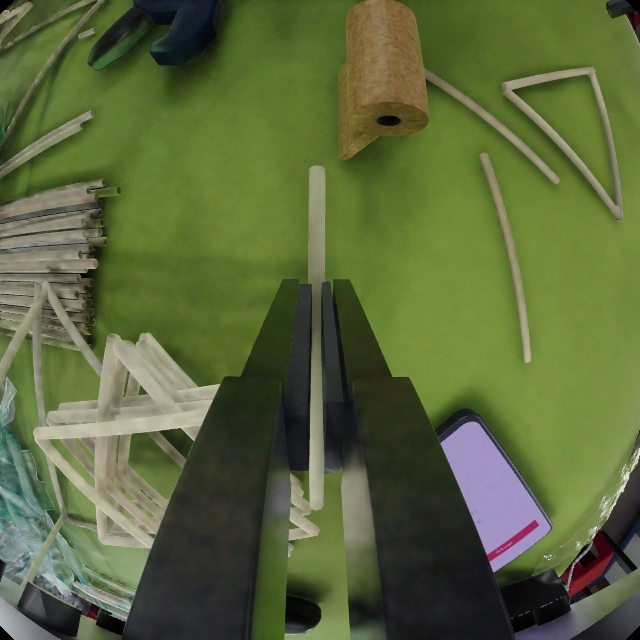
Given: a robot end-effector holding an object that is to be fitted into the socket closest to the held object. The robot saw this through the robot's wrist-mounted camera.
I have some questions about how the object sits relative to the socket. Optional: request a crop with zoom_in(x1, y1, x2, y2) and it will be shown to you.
zoom_in(190, 70, 420, 300)
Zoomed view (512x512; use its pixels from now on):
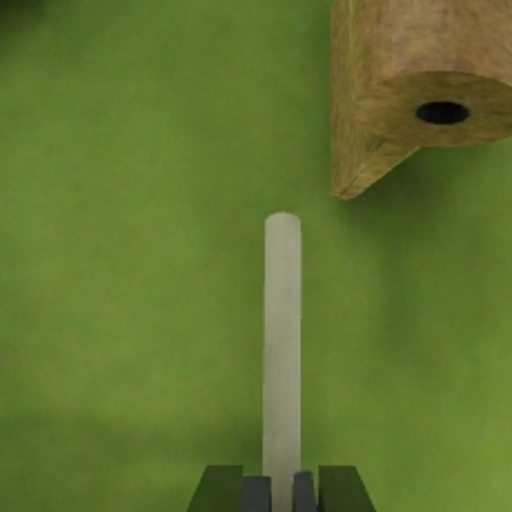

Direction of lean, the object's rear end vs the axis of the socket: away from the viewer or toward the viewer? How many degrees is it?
5° toward

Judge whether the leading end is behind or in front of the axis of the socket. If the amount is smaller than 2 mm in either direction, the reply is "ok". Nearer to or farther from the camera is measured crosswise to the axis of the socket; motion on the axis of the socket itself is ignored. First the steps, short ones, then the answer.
Leading end at (283, 217), socket at (442, 113)
Gap along the axis ≈ 16.8 mm
Pushed straight in, it lands at (285, 98)
Its miss has a component of 13.3 px toward the viewer
Scale that way ≈ 3.42 px/mm
Offset = 13.3 / 3.42 = 3.9 mm
Answer: In front

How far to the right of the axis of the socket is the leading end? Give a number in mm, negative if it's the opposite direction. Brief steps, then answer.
Leading end at (283, 217), socket at (442, 113)
Gap along the axis ≈ 16.8 mm
Pushed straight in, it lands at (285, 98)
Its miss has a component of 157.6 px to the left
Scale that way ≈ 7.91 px/mm
Offset = 157.6 / 7.91 = 19.9 mm
Answer: -19.9

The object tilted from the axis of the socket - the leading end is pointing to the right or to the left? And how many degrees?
1° left
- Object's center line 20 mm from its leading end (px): (282, 376)
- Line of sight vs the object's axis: 66°
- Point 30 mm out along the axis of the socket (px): (447, 331)
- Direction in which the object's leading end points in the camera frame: [0.00, -1.00, -0.09]
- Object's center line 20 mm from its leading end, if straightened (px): (280, 378)
